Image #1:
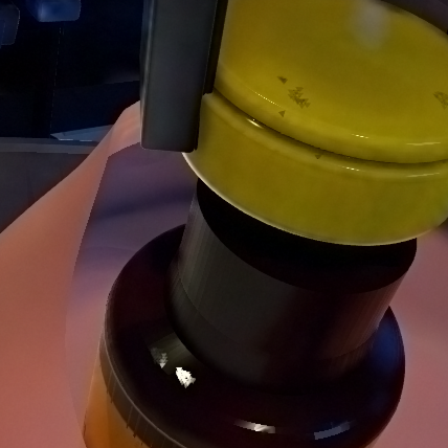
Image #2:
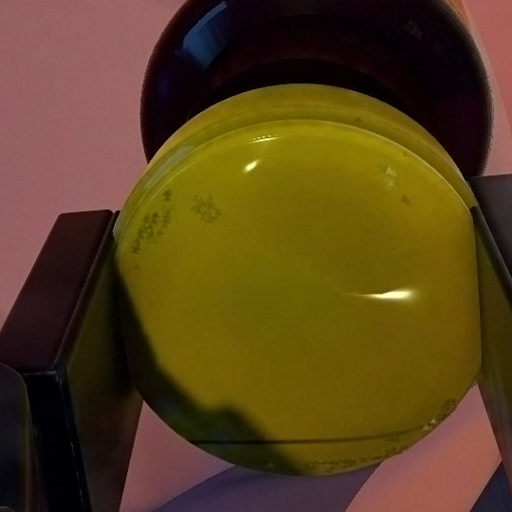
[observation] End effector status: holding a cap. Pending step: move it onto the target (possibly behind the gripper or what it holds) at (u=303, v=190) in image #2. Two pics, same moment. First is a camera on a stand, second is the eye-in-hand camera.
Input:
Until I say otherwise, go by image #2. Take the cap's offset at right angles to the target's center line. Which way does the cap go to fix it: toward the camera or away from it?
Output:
Toward the camera, 5.1 mm.
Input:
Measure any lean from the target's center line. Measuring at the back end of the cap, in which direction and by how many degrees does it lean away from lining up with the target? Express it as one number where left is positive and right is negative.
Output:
-3°
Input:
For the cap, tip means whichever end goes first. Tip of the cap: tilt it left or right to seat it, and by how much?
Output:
Right by 3°
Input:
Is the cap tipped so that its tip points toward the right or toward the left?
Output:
Its tip points toward the left.
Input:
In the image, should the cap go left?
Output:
Yes
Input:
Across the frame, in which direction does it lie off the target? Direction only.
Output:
right
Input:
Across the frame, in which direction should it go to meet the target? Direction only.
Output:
left
